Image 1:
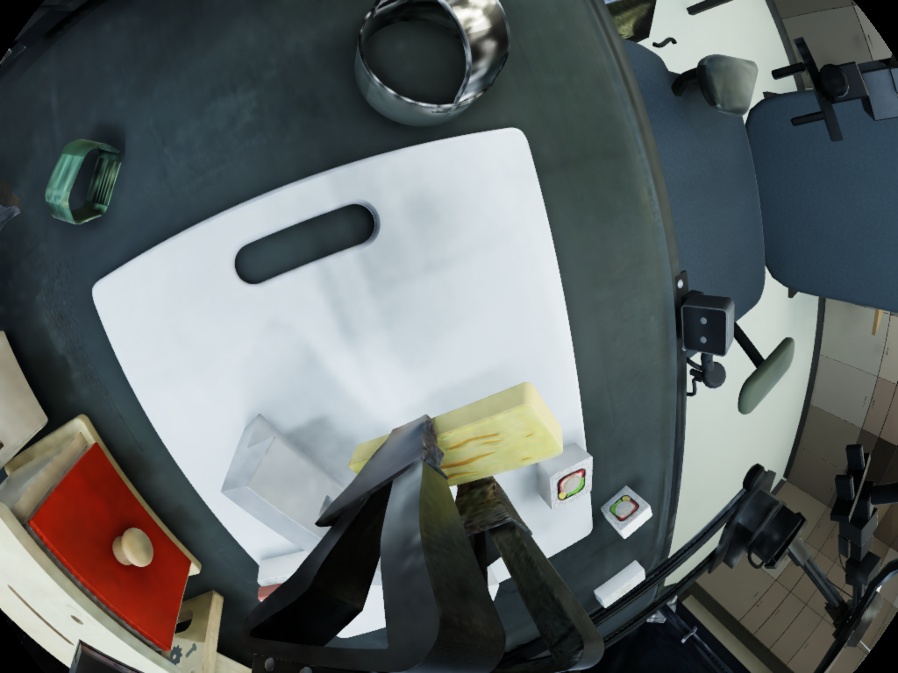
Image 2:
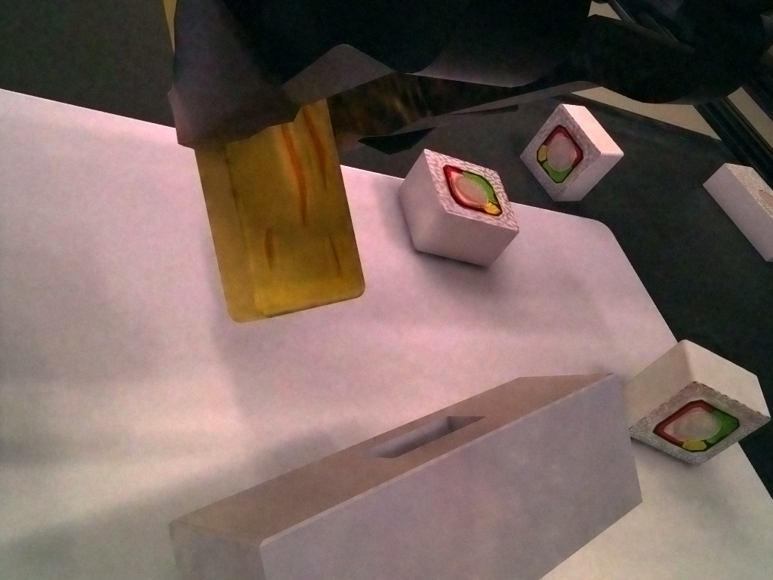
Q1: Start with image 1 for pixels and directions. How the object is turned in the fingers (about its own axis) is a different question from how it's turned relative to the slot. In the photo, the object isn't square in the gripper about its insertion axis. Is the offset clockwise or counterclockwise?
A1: Clockwise
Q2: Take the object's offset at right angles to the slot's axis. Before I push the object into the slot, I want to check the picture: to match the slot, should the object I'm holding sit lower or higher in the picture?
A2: lower
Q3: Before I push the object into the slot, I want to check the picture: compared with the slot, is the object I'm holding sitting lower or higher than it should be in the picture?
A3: higher
